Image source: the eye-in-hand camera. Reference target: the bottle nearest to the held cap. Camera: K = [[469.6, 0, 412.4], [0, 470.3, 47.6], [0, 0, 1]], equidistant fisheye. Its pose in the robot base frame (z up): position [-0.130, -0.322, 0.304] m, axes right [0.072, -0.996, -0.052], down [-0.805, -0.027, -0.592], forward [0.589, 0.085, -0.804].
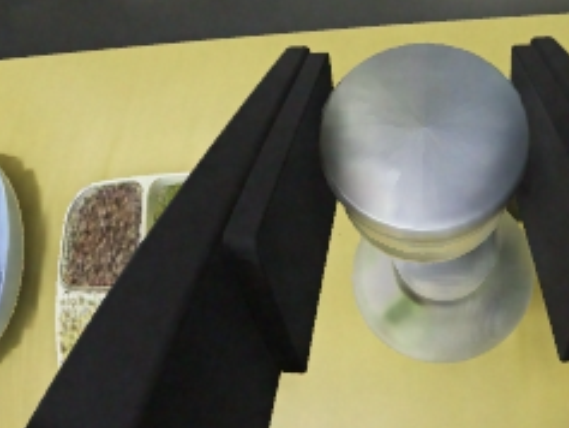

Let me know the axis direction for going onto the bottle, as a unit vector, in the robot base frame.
[0.00, 0.00, -1.00]
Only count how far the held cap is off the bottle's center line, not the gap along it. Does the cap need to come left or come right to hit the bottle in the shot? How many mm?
Right, 3.6 mm
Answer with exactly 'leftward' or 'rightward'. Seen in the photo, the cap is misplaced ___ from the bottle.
leftward
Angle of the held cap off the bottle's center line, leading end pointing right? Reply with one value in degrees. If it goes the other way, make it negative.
-1.4
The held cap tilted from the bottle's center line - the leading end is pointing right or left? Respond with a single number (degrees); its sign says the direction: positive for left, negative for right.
1.4
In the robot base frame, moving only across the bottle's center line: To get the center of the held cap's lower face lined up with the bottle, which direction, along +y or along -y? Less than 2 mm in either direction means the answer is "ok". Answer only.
-y
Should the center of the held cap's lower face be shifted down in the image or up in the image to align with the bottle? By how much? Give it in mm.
1.9 mm down
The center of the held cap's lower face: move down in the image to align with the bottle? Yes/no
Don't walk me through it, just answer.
Yes
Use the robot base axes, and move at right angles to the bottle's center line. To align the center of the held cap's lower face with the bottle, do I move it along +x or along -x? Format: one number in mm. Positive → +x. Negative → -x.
-1.6
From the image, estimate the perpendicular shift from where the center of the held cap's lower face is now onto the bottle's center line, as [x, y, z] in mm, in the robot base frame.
[-1.6, -3.7, 0.0]
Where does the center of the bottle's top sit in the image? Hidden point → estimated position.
[444, 235]
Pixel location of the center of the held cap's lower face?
[425, 182]
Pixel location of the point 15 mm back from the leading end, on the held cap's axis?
[424, 148]
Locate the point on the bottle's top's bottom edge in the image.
[446, 292]
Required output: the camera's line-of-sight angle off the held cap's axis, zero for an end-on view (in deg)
18.8
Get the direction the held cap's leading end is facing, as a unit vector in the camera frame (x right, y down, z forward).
[0.03, 0.58, 0.82]
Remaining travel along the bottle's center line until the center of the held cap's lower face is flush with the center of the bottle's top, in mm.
Unclear from nearly end-on: probably 28 to 40 mm. A side view would settle it.
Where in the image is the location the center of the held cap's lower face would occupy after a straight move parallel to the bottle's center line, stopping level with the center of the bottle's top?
[429, 228]
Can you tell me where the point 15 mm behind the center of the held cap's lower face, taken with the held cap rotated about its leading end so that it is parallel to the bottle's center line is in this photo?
[422, 146]
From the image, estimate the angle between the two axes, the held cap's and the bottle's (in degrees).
1.8
